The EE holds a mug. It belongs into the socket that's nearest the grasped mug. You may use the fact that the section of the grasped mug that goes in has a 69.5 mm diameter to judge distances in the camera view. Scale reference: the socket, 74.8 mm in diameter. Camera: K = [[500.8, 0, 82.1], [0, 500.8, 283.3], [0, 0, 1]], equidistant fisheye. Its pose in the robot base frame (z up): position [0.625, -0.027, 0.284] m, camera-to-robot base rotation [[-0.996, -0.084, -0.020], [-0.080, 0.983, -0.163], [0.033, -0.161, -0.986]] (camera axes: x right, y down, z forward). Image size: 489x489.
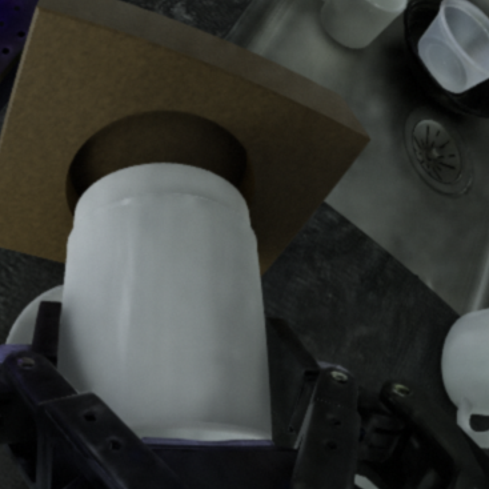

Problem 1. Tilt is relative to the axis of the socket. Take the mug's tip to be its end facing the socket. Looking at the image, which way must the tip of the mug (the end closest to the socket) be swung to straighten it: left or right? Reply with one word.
left

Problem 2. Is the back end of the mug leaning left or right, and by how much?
Left, 3.6°

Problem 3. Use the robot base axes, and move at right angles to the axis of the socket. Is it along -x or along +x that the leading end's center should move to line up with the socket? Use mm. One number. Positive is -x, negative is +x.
0

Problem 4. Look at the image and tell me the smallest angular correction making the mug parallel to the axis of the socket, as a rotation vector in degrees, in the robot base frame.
[13, 0, 0]

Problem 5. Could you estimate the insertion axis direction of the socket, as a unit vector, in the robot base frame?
[0.00, -0.85, -0.52]

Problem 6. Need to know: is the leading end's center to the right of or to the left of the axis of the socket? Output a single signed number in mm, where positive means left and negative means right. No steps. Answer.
1

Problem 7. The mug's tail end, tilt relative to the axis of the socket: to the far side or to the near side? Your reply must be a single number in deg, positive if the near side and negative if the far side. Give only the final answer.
-12.2

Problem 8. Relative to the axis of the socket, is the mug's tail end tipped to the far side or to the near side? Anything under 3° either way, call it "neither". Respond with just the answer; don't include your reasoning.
Far side

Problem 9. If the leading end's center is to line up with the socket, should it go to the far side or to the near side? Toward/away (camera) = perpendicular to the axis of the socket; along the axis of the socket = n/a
Near side

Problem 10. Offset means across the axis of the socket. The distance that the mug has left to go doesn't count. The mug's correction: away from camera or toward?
Toward the camera.
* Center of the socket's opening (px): (161, 193)
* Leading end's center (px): (161, 218)
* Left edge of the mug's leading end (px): (77, 222)
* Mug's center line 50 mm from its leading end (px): (162, 341)
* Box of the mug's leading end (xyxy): [75, 160, 247, 262]
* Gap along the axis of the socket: 10 mm
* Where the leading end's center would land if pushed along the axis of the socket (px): (160, 201)
